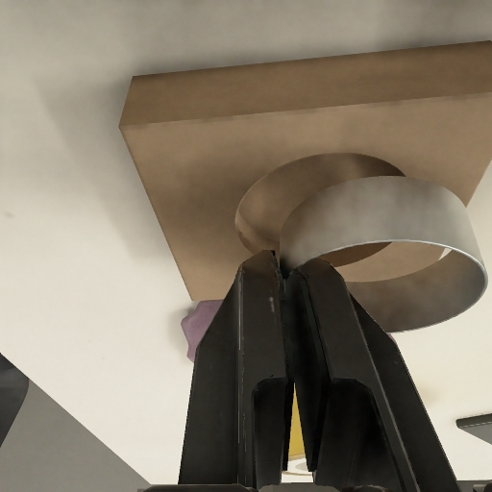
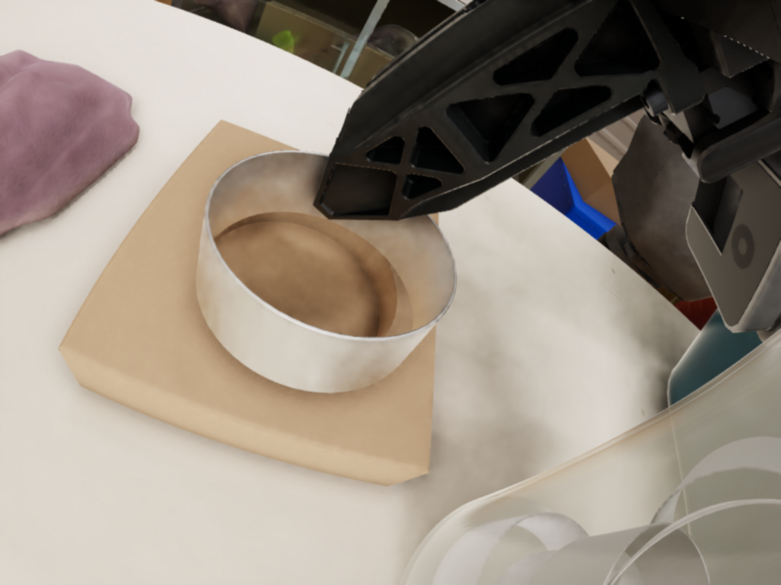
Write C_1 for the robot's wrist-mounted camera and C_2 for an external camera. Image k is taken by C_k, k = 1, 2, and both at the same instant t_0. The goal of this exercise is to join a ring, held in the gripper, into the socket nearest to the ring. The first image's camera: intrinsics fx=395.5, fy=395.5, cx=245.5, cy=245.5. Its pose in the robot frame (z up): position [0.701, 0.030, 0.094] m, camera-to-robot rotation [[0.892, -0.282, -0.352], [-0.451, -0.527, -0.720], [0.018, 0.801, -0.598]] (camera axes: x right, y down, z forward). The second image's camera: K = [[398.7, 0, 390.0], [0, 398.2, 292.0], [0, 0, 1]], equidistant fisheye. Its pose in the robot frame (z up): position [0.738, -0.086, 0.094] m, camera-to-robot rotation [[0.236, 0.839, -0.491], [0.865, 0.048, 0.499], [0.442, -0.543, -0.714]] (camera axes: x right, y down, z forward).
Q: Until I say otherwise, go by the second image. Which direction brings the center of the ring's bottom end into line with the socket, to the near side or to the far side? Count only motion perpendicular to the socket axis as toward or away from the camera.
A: far side
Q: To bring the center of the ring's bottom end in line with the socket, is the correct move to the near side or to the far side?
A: far side
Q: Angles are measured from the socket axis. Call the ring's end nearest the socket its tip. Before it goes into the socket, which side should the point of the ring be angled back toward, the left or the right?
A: It should be angled back toward the left.
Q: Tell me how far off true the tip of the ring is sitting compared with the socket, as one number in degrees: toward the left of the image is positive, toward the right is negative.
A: -2°
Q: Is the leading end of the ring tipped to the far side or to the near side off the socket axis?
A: near side
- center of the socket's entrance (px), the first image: [323, 221]
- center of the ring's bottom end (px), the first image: [369, 238]
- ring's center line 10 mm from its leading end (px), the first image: [373, 271]
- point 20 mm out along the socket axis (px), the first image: [333, 281]
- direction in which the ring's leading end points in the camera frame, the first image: [0.07, -0.82, 0.57]
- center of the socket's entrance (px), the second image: [302, 270]
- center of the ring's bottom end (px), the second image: [312, 287]
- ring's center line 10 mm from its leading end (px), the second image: [327, 253]
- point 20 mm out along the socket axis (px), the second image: [331, 212]
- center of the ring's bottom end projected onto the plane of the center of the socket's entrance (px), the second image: [300, 309]
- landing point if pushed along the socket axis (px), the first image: [362, 213]
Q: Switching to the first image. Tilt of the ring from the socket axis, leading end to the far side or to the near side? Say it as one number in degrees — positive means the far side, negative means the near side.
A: -1
